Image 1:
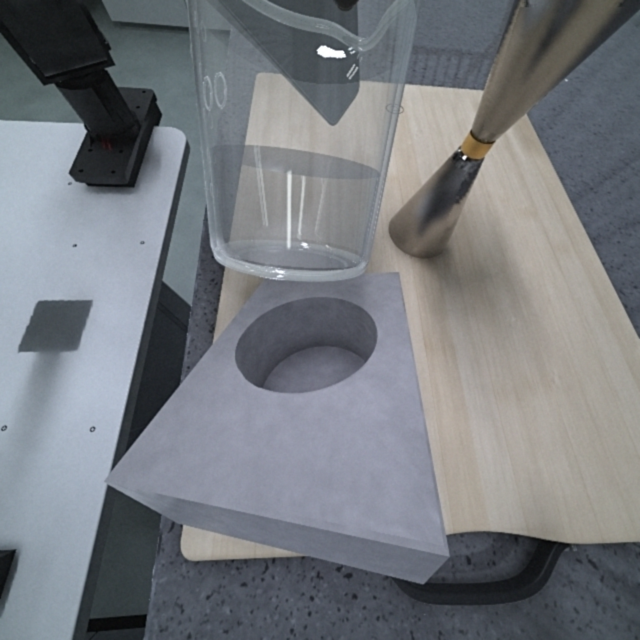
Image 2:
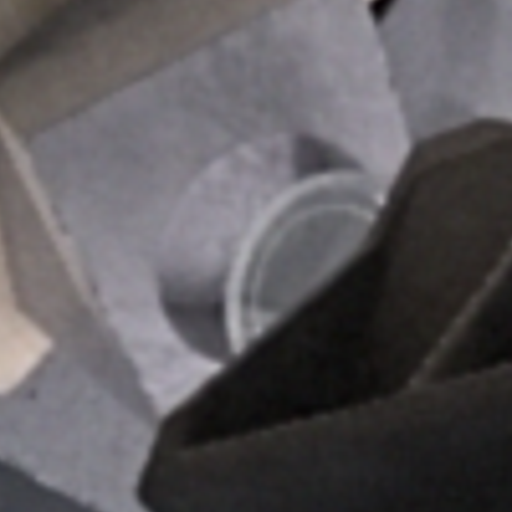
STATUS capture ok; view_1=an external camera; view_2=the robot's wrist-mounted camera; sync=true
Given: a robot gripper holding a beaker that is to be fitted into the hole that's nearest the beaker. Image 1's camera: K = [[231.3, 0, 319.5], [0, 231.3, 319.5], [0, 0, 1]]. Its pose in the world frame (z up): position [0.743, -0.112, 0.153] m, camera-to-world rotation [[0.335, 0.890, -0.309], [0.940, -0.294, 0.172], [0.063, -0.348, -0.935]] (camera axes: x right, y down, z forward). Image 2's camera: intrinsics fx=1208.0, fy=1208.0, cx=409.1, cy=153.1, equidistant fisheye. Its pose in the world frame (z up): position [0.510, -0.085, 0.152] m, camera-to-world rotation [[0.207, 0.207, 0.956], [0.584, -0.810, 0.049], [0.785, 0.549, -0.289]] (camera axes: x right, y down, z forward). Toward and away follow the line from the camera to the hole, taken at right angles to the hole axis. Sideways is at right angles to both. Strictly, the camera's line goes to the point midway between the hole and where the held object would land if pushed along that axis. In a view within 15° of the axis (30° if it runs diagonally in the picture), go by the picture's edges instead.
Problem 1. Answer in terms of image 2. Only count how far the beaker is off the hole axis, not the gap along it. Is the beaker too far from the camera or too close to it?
Too close to the camera, by 3.3 mm.
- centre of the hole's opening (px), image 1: (305, 333)
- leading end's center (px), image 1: (293, 262)
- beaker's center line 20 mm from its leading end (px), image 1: (297, 182)
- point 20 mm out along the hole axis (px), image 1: (292, 280)
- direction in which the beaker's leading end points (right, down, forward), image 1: [-0.11, 0.89, 0.44]
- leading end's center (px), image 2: (329, 295)
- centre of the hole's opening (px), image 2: (274, 255)
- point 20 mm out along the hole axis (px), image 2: (324, 301)
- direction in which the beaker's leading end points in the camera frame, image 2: [-0.61, -0.04, 0.79]
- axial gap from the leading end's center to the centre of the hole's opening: 24.1 mm
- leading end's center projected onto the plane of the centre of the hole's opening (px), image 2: (268, 240)
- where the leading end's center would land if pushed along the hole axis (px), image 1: (307, 327)
